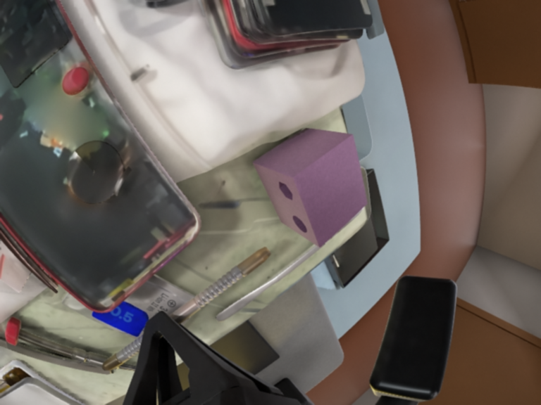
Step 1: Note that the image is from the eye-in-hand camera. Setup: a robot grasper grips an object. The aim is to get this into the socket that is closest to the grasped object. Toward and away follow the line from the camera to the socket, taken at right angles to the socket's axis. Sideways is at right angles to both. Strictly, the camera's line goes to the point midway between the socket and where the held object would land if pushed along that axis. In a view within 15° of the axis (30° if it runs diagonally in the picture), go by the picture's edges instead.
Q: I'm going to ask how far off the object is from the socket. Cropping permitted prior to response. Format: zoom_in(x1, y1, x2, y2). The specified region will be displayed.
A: zoom_in(240, 190, 350, 300)
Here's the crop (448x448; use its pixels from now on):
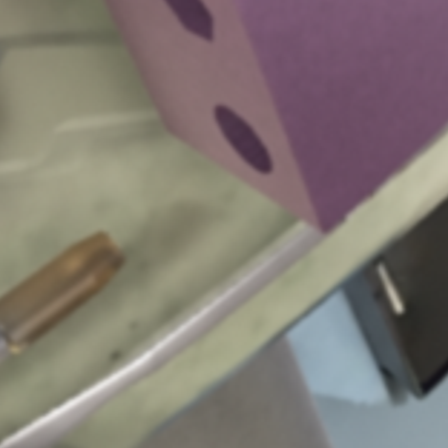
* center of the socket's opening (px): (242,139)
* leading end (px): (115,244)
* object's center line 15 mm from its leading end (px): (31,310)
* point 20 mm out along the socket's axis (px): (132,227)
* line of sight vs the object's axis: 84°
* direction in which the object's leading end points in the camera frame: [0.78, -0.59, 0.22]
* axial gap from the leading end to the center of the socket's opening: 22.3 mm
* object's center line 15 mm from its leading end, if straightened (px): (31,310)
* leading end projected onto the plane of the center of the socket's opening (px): (233,150)

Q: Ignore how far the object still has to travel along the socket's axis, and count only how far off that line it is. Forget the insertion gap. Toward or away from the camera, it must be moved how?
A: Toward the camera

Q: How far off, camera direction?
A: 6.1 mm too far from the camera.

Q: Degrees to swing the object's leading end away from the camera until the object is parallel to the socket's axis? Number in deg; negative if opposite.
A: 4
